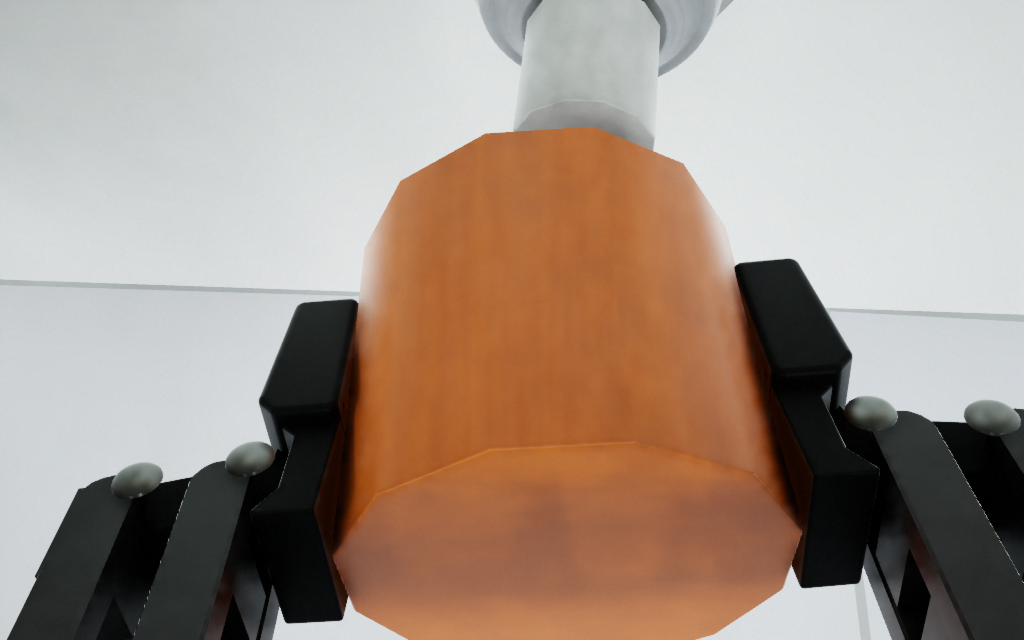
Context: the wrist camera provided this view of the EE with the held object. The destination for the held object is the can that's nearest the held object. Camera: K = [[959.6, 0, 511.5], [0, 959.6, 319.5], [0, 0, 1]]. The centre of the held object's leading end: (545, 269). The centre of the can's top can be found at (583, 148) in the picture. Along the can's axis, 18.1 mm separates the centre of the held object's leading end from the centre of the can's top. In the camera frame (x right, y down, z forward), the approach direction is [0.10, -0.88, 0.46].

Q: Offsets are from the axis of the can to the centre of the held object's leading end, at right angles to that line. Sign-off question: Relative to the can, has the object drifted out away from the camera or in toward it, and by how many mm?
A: Out away from the camera, 1 mm
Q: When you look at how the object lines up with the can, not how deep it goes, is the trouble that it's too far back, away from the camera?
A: Yes
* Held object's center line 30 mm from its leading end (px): (560, 482)
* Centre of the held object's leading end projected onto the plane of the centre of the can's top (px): (557, 149)
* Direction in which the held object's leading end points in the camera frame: [-0.03, -0.75, 0.67]
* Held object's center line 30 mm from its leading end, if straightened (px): (520, 511)
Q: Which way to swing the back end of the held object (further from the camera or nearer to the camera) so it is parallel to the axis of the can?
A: Further
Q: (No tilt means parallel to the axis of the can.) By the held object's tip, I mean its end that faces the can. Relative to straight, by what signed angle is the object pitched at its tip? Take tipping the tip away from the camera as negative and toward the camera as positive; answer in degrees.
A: -14°
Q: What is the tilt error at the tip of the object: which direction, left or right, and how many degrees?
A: Left, 7°
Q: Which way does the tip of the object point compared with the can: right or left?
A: Left
